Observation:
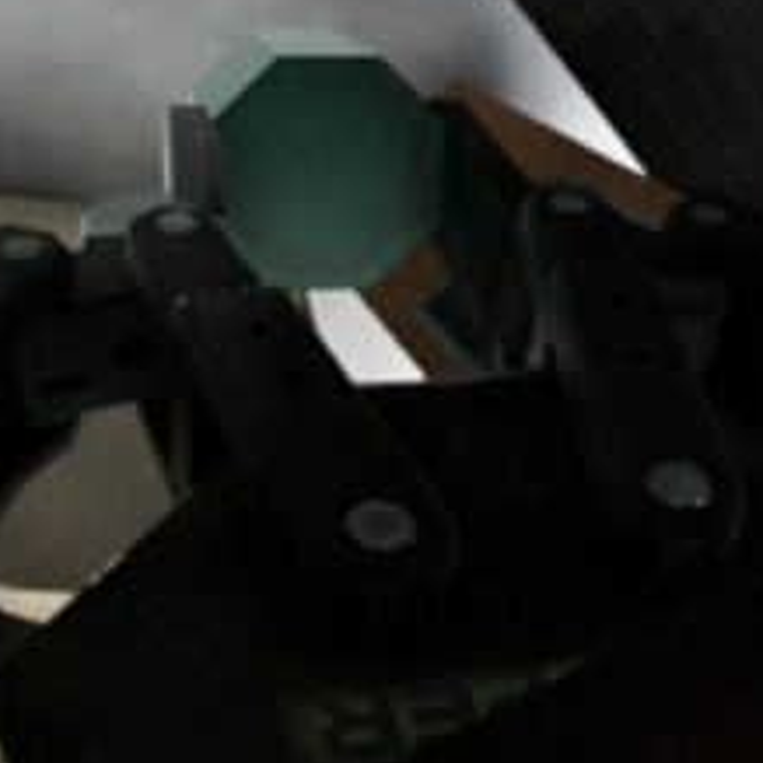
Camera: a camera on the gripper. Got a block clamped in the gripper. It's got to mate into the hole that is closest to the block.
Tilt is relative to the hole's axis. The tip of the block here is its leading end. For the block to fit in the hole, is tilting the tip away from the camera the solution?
Yes
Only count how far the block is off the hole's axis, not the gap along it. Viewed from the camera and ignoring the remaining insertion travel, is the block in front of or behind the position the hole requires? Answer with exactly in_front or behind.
behind
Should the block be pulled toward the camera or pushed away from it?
pulled
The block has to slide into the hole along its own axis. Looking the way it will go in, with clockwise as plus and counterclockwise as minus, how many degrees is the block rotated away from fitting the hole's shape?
+2.7°
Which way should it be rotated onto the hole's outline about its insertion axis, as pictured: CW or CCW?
CCW
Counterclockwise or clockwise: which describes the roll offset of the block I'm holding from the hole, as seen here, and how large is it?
Clockwise, 2.7°.
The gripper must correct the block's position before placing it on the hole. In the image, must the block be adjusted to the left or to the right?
To the right
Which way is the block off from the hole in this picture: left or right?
left
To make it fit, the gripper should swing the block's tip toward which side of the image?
Left
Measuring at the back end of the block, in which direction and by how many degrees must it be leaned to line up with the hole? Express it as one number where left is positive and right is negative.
-5.9°
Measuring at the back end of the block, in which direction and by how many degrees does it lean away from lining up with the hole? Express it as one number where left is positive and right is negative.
+5.9°
